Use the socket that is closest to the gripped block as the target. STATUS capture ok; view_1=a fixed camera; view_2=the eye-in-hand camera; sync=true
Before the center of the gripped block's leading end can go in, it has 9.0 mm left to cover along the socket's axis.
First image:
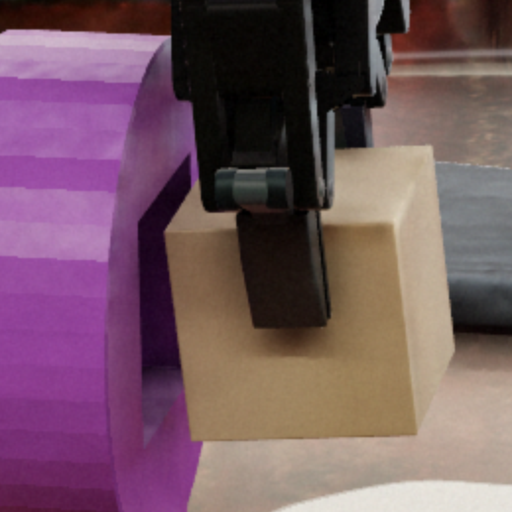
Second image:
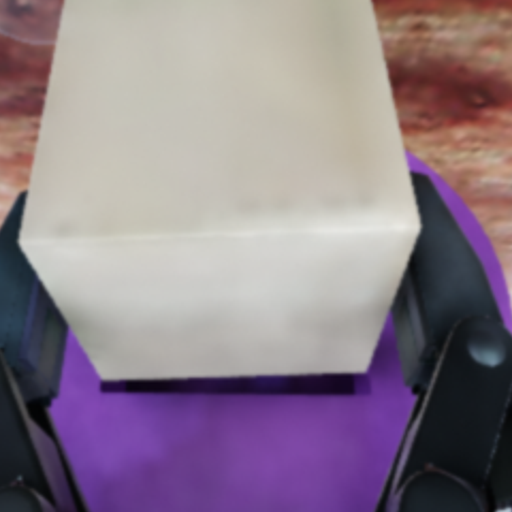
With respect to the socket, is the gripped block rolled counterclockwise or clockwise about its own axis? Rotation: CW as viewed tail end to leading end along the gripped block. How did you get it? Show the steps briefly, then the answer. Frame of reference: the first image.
Across its leading end, its midline runs from (188, 191) to (214, 399)
Matched to the socket, that would run from (189, 189) to (213, 401)
So it's rolled about 3° counterclockwise
Answer: counterclockwise

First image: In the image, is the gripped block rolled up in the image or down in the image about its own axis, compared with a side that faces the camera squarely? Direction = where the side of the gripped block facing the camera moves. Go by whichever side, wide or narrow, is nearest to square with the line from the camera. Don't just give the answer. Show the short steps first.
Across its leading end, its midline runs from (188, 191) to (214, 399)
Square to the camera, that would run from (197, 184) to (205, 408)
So it's rolled about 21° down in the image
Answer: down

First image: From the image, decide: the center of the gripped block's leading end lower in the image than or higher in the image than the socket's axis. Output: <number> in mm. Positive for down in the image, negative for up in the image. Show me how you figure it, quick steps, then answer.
Leading end at (201, 296), socket at (167, 298)
Gap along the axis ≈ 9.0 mm
Pushed straight in, it lands at (168, 294)
Its miss has a component of 3.9 px up in the image
Scale that way ≈ 3.78 px/mm
Offset = 3.9 / 3.78 = 1.0 mm
Answer: -1.0

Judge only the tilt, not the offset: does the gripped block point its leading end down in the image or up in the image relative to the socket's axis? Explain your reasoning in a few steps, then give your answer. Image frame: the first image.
Leading end at (201, 296)
50 mm back along its center line: (386, 290)
If it were straight, that would be at (387, 305)
The difference has a component of 15.7 px up in the image
At about 3.81 px/mm, that's 15.7 / 3.81 = 4.1 mm
Its tail end leans asin(4.1 / 50) = 5° that way, so its leading end points down in the image
Answer: down

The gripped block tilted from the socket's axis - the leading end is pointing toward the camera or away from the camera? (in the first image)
away

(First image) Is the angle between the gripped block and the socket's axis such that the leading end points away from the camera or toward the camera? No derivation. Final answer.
away
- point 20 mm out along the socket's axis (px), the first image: (241, 302)
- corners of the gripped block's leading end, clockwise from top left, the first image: (212, 153), (237, 357), (189, 443), (162, 231)
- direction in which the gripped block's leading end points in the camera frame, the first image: [-0.98, 0.03, 0.19]
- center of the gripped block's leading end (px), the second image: (231, 262)
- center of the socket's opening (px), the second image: (237, 280)
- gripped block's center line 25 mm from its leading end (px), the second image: (226, 206)
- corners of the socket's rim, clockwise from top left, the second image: (132, 190), (348, 189), (371, 395), (97, 392)
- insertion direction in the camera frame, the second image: [0.03, 0.63, 0.77]
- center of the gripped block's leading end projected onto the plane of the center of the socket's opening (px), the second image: (232, 282)

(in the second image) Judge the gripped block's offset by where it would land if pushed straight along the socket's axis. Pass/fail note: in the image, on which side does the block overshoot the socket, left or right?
Left
